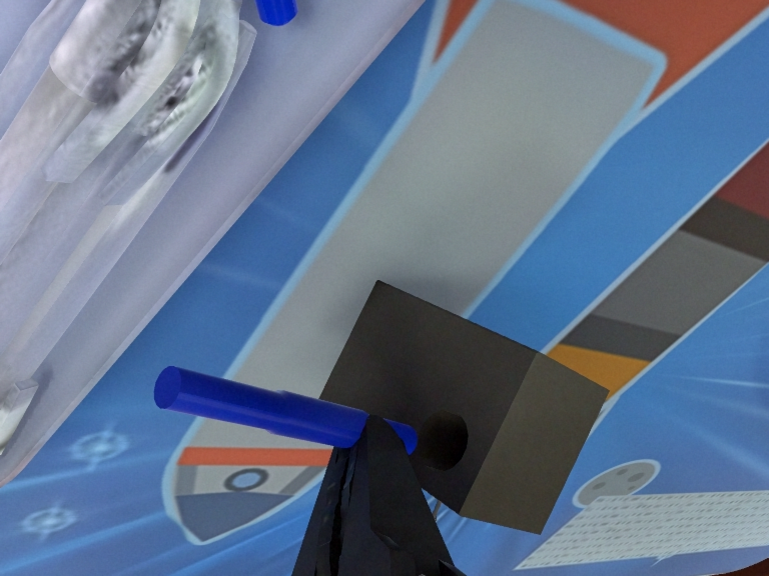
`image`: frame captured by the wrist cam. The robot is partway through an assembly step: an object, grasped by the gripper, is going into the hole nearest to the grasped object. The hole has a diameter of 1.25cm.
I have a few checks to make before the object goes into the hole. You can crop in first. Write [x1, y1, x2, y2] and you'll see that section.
[270, 366, 480, 576]
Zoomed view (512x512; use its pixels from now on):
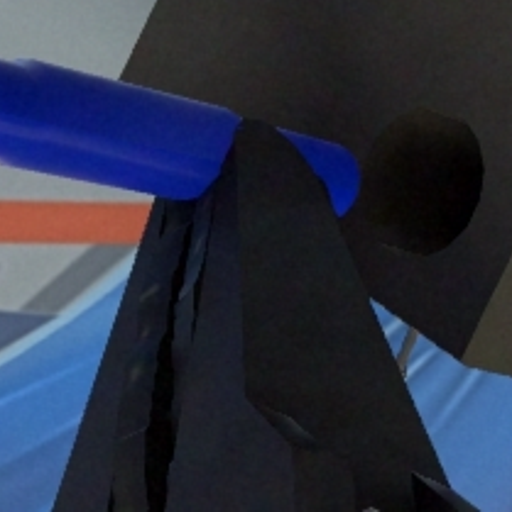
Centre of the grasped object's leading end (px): (337, 183)
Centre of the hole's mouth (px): (420, 180)
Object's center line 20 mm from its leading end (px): (167, 145)
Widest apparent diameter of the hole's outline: 152 px
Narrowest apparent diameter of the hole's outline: 119 px
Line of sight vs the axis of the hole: 38 degrees
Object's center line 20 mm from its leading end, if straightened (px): (163, 127)
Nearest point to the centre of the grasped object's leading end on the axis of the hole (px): (343, 154)
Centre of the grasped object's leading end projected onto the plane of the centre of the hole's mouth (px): (415, 208)
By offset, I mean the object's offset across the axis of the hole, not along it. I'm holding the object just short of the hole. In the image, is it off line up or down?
down
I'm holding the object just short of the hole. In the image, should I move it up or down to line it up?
up
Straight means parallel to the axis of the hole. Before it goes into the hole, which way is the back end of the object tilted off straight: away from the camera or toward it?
The back end is tilted 3° toward the camera.
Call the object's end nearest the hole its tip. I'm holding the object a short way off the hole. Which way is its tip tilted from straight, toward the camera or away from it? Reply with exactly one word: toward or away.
away
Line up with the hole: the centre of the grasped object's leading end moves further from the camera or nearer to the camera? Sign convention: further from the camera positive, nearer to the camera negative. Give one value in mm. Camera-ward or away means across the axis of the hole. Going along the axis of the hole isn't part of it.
0.3
